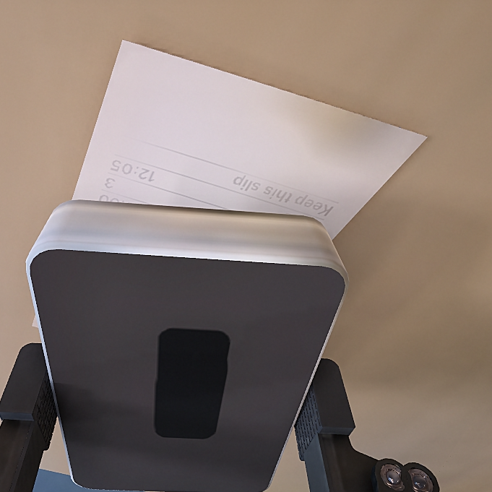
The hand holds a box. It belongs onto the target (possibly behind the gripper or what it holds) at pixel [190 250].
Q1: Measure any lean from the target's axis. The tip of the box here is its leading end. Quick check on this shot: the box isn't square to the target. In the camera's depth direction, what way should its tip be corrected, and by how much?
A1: Toward the camera, 2.4°
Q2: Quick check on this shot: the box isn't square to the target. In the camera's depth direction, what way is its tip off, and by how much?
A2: Away from the camera, 2.4°
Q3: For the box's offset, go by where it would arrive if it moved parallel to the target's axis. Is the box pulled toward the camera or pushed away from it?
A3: pushed
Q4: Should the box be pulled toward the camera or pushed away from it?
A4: pulled
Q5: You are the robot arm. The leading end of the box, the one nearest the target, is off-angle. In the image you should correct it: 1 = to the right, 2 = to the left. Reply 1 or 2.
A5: 1
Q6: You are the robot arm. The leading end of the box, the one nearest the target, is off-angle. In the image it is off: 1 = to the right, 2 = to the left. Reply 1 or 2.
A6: 2
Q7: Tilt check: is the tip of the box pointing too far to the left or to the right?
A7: left
